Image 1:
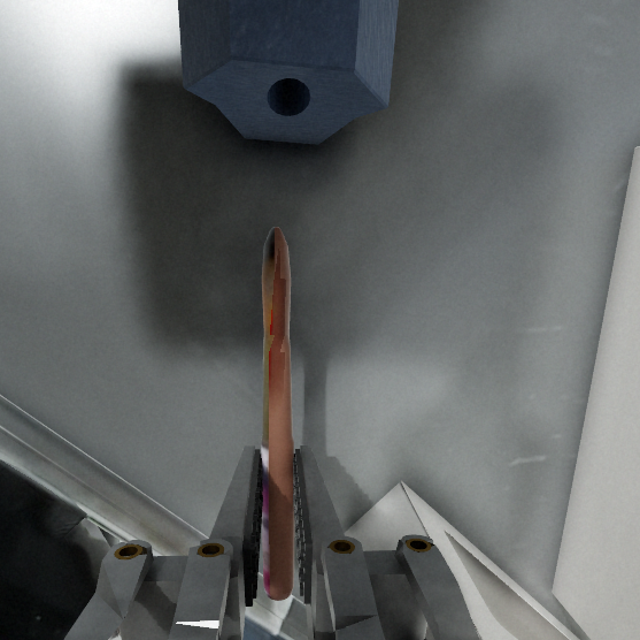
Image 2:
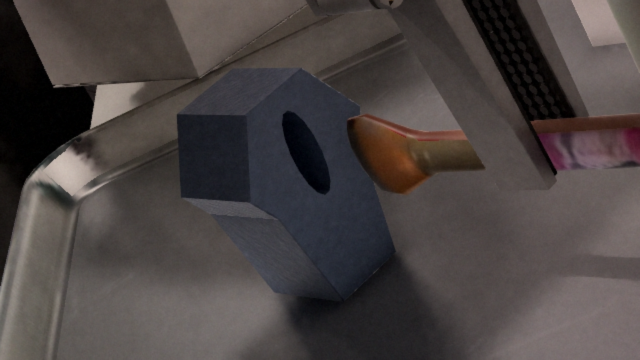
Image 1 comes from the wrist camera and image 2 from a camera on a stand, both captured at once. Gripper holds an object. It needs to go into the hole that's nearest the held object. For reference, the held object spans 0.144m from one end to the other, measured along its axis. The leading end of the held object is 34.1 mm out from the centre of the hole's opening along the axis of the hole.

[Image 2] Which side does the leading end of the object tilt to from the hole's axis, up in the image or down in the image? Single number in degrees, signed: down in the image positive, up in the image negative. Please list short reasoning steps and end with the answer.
Leading end at (359, 156)
50 mm back along its center line: (458, 150)
If it were straight, that would be at (460, 160)
The difference has a component of 9.6 px up in the image
At about 3.12 px/mm, that's 9.6 / 3.12 = 3.1 mm
Its rear end leans asin(3.1 / 50) = 4° that way, so its leading end points down in the image
Answer: 4

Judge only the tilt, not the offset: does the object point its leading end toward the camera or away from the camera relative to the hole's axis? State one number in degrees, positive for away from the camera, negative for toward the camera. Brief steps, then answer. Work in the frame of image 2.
If it were straight, the object would be seen about 40° from end-on
It's seen about 39° from end-on
Its rear end leans 40 - 39 = 1° toward the camera, so its leading end points away from the camera
Answer: 1

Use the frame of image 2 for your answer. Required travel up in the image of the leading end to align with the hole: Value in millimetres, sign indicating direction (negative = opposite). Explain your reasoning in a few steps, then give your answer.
Leading end at (359, 156), hole at (306, 153)
Gap along the axis ≈ 34.1 mm
Pushed straight in, it lands at (297, 153)
Its miss has a component of 1.0 px down in the image
Scale that way ≈ 2.82 px/mm
Offset = 1.0 / 2.82 = 0.4 mm
Answer: 0.4

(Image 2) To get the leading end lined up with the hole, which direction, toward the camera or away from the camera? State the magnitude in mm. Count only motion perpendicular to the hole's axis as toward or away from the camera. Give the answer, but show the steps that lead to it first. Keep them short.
Image 2: leading end at (359, 156), hole at (306, 153)
Image 1: leading end at (275, 230), hole at (288, 99)
Let g be the gap along the axis, d the offset away from image 2's camera, and s the offset downward in image 2
s ≈ 0.4 mm
In image 2 it looks 18.1 mm out along the axis: 0.63 g + 0.78 d = 18.1
In image 1 it looks 32.5 mm out along the axis: 0.97 g + 0.15 d + 0.19 s = 32.5
Solving: g = 34.1 mm, d = -4.3 mm
Answer: 4.3 mm away

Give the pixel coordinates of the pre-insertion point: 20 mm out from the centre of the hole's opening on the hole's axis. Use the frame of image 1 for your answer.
(287, 180)

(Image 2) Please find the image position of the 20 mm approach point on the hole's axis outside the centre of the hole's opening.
(342, 154)

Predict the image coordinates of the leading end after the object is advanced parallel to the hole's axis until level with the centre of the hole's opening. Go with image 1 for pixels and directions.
(276, 95)

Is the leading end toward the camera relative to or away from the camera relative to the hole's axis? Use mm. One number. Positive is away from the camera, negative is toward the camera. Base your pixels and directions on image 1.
-2.3

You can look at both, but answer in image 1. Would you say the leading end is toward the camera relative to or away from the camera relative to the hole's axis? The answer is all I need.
toward

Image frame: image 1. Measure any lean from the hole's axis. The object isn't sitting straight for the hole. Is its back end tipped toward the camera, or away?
Toward
